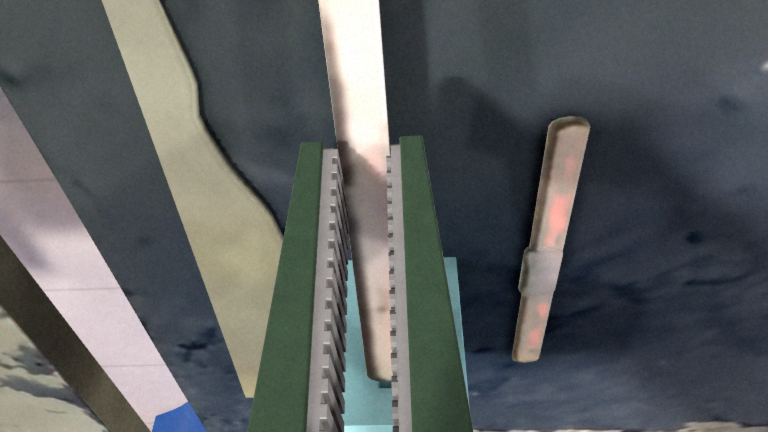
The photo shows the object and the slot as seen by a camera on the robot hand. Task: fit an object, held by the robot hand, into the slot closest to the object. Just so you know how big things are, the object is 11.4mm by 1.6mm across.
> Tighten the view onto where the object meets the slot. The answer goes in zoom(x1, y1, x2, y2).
zoom(310, 270, 440, 400)
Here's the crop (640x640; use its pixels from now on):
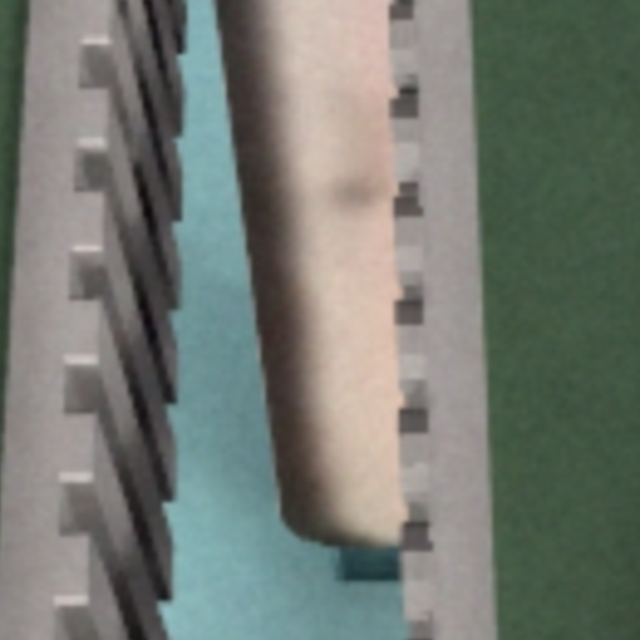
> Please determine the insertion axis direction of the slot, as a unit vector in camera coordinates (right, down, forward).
[0.06, 0.69, 0.72]
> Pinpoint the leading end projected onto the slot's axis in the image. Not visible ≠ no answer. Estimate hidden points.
x=434, y=543
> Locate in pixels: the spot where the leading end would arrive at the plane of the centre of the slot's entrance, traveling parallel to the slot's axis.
x=382, y=556
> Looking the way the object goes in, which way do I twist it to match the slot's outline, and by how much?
Clockwise, 3°
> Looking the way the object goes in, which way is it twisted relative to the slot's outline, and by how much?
Counterclockwise, 3°
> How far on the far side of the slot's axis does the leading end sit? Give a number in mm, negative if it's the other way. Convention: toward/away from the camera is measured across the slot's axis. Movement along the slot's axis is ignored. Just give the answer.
1
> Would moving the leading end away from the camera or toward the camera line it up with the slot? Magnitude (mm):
1 mm toward
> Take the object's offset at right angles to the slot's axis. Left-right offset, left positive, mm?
3 mm
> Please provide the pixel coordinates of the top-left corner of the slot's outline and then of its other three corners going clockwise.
x=330, y=539, x=541, y=535, x=543, y=578, x=329, y=583
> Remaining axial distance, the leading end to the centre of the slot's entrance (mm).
2 mm
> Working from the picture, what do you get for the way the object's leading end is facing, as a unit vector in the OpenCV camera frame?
[0.07, 0.81, 0.58]
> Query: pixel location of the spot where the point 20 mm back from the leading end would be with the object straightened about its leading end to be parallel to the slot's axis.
x=358, y=356
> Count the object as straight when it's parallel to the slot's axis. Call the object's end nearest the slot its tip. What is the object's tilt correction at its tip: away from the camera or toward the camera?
The tip needs 11° away from the camera.
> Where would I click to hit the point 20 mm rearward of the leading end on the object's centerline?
x=356, y=303
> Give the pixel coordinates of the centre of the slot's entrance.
x=435, y=559
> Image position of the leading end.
x=380, y=541
